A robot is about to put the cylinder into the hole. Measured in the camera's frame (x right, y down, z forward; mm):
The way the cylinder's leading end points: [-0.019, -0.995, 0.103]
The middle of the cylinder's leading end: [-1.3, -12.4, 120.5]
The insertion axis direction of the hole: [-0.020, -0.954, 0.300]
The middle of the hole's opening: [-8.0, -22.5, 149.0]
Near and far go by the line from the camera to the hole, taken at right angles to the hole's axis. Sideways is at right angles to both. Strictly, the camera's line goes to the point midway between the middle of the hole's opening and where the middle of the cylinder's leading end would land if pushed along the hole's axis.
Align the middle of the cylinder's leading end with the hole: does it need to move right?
No

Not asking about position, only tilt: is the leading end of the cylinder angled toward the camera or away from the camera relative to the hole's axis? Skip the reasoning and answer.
Toward

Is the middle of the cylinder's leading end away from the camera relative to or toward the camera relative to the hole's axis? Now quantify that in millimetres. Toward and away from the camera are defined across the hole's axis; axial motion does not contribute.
Toward, 24.4 mm
